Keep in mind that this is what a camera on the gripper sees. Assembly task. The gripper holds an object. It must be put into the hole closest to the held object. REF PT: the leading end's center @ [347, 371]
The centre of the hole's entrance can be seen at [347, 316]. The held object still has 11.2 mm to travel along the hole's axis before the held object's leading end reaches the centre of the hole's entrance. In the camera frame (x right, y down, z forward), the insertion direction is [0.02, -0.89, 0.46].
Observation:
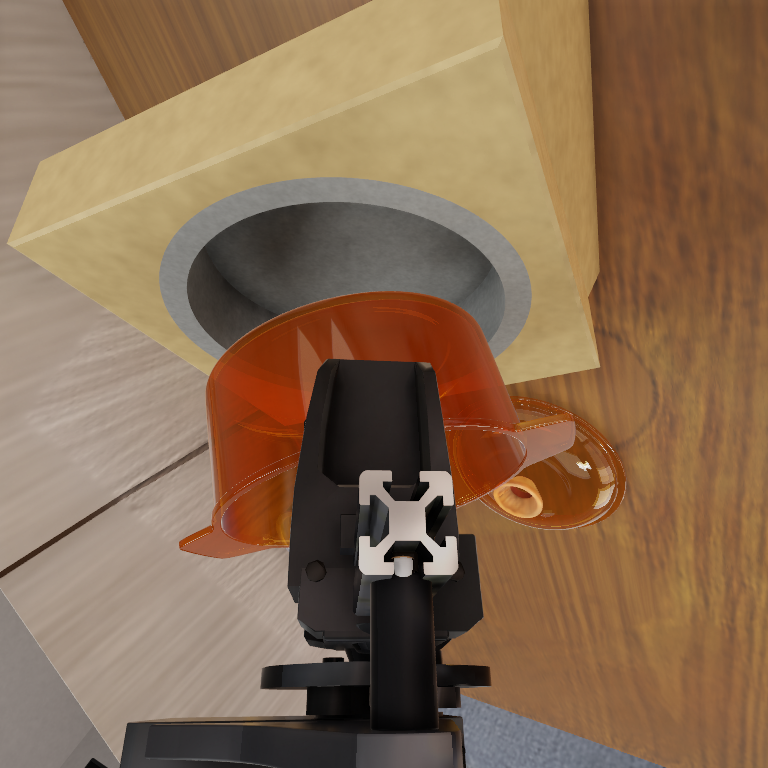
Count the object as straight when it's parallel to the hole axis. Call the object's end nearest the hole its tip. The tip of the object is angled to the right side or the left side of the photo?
It is angled to the left side.

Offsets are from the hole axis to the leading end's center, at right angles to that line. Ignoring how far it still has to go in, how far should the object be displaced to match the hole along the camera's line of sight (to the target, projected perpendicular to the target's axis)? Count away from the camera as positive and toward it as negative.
-12 mm

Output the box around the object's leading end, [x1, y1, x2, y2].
[207, 286, 477, 431]

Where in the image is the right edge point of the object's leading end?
[474, 349]

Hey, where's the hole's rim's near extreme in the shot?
[353, 202]

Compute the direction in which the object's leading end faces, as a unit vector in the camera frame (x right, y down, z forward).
[-0.24, -0.87, 0.44]

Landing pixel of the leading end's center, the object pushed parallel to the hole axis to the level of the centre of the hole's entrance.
[349, 339]
